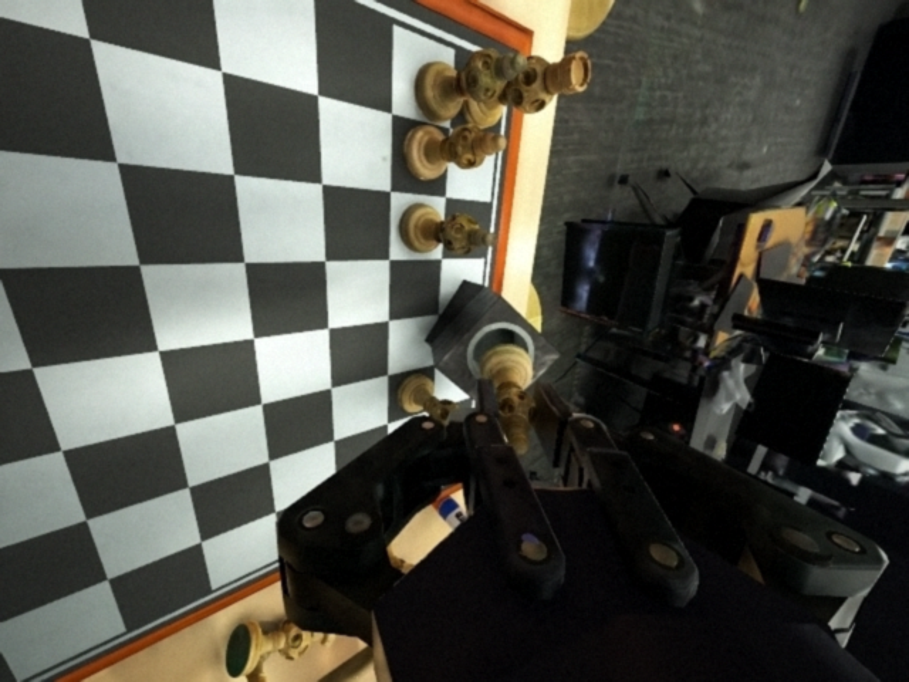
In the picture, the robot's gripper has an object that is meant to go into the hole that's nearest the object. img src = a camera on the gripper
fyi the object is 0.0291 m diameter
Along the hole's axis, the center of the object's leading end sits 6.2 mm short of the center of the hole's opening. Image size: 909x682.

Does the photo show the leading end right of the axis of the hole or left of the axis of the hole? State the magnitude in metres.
0.0012 m right
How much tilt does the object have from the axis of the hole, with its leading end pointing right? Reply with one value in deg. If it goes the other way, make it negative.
8
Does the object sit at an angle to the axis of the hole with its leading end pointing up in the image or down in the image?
Up
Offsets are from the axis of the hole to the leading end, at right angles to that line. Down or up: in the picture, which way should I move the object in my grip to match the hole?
up
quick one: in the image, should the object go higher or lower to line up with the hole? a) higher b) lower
a
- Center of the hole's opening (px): (501, 355)
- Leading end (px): (505, 365)
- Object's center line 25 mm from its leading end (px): (510, 389)
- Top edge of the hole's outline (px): (502, 327)
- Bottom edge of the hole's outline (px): (500, 382)
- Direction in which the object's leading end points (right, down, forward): [0.04, -0.41, 0.91]
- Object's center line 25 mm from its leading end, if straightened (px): (517, 381)
